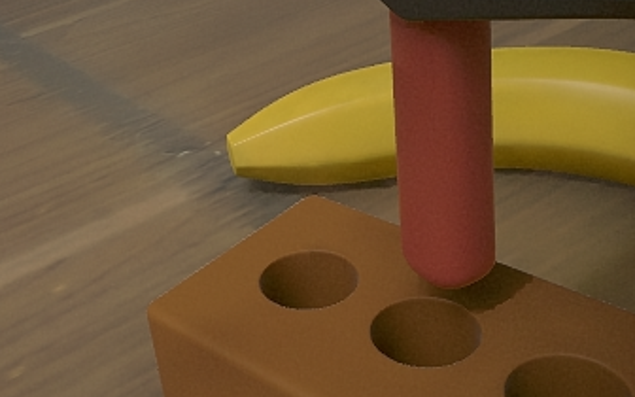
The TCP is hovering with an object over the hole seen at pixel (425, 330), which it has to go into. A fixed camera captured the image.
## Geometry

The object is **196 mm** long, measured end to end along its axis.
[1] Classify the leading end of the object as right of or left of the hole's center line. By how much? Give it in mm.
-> 3.9 mm right
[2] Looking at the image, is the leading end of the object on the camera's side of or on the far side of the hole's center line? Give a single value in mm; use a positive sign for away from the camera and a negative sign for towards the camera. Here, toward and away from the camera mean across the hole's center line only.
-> 9.2
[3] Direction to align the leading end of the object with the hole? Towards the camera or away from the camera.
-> towards
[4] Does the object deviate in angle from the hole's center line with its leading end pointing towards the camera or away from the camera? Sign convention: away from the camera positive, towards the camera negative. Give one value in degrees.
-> 1
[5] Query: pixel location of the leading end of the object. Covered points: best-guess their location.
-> (448,275)
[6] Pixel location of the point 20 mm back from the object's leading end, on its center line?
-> (451,184)
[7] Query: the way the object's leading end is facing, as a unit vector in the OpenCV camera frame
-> [0.11, 0.81, 0.58]
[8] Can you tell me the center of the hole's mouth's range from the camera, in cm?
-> 18.0 cm
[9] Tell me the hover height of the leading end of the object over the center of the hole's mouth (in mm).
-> 6.1
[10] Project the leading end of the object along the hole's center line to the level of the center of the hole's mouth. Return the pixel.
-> (447,300)
